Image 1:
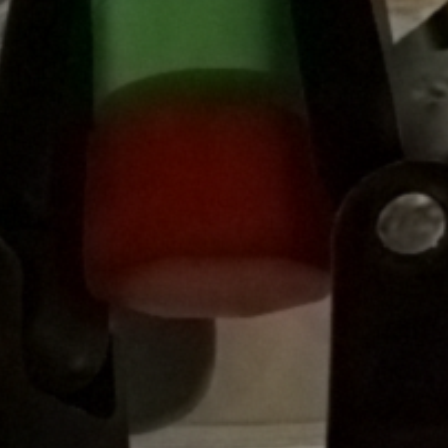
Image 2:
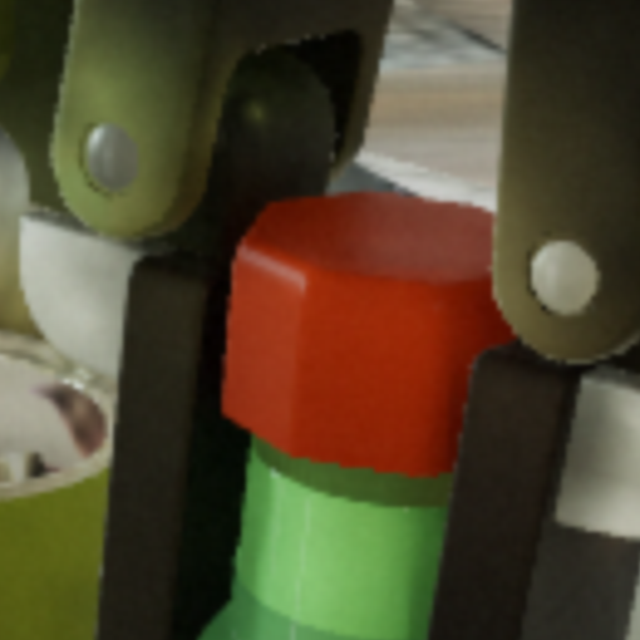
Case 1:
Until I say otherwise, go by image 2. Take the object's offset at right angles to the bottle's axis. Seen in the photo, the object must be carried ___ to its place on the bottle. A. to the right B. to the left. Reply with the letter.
A
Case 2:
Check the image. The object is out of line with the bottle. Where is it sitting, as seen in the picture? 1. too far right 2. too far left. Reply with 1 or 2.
2
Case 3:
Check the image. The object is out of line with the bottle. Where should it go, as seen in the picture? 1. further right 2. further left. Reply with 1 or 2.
1
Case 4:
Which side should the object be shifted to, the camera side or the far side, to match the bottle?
The far side, 1.4 mm.
